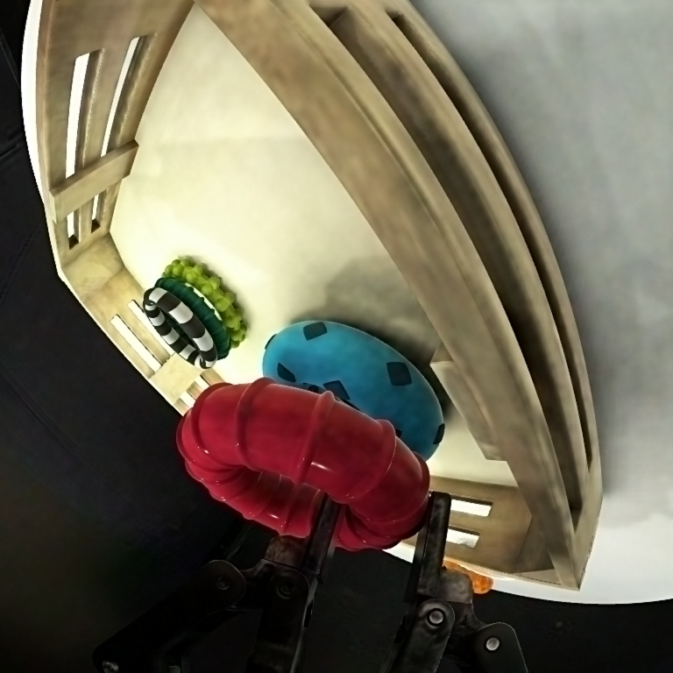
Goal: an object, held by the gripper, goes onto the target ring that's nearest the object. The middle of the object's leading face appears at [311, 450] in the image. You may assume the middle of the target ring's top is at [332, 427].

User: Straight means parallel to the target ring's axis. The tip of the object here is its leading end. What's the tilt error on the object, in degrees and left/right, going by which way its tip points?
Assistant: 11.7° left
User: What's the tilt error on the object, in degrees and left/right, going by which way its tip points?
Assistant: 11.7° left
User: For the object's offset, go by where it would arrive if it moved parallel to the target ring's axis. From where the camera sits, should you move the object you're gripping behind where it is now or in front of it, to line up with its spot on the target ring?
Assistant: Behind
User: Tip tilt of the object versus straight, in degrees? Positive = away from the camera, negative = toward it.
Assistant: +13.0°
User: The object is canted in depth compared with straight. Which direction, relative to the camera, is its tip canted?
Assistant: Away from the camera
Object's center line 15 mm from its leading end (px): [298, 483]
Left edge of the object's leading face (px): [214, 404]
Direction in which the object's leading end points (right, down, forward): [0.28, -0.63, 0.72]
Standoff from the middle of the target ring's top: 21.5 mm
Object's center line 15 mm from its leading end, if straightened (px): [289, 481]
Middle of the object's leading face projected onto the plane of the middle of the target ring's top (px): [339, 408]
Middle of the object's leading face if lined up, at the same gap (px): [307, 463]
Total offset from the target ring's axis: 24.0 mm
